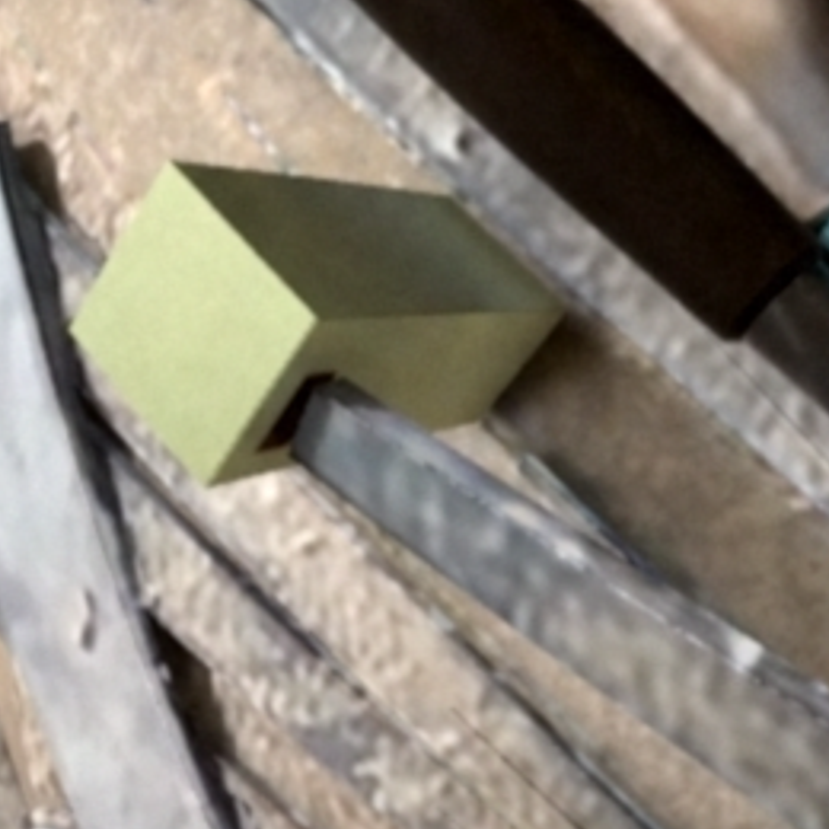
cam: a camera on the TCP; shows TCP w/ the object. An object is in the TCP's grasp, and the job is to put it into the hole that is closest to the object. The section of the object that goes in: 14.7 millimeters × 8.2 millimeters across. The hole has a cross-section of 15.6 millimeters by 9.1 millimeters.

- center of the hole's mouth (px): [296, 411]
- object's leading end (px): [311, 413]
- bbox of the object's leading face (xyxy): [285, 371, 339, 456]
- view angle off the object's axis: 62°
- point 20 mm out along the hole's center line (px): [379, 500]
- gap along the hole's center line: 2.3 mm
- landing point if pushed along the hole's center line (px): [302, 403]
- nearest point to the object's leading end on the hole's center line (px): [305, 421]
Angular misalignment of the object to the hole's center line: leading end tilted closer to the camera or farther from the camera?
farther
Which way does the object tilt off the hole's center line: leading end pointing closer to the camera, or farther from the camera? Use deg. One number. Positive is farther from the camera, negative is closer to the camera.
7
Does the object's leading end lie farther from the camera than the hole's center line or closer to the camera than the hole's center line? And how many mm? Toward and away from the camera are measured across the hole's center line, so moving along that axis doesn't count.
closer, 0.5 mm
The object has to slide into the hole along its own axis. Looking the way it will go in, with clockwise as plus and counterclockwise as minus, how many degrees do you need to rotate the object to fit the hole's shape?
+12°
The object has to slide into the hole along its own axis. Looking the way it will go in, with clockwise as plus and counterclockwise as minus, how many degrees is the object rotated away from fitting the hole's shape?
-12°
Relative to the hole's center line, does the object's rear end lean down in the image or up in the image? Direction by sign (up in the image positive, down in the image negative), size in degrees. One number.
10
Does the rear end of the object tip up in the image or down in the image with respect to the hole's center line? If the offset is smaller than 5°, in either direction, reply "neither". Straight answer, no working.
up
